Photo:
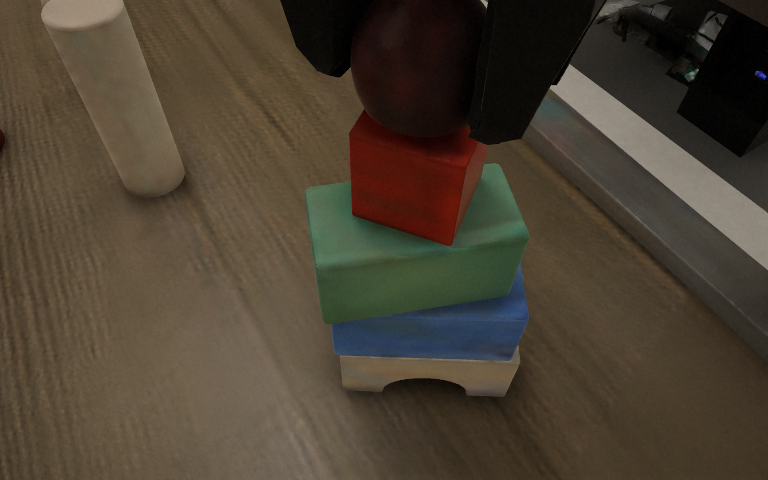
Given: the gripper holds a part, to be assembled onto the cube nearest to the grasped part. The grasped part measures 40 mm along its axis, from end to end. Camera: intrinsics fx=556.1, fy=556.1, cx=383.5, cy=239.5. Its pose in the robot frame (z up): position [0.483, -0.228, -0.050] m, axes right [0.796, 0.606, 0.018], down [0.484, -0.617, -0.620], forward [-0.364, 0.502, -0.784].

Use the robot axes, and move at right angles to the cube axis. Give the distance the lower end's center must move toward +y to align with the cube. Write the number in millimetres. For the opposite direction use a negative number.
+2
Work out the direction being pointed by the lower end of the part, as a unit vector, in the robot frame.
[-0.01, 0.00, -1.00]
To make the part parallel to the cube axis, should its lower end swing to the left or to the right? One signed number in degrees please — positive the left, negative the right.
-1
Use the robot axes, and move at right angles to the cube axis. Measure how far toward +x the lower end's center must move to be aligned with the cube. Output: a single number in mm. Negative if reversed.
+1
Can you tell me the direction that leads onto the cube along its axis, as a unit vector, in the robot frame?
[0.00, 0.00, -1.00]
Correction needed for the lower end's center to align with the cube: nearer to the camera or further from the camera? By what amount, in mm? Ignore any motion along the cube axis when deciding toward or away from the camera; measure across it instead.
Further, 1 mm
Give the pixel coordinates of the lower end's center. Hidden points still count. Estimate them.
(421, 96)
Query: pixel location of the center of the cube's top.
(426, 113)
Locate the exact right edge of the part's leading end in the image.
(485, 102)
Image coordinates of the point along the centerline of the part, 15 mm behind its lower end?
(427, 37)
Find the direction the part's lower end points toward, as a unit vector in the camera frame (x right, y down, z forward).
[-0.03, 0.62, 0.79]
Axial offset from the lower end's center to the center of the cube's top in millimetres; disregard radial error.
5 mm
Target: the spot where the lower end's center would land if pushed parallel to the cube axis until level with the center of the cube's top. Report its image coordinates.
(420, 115)
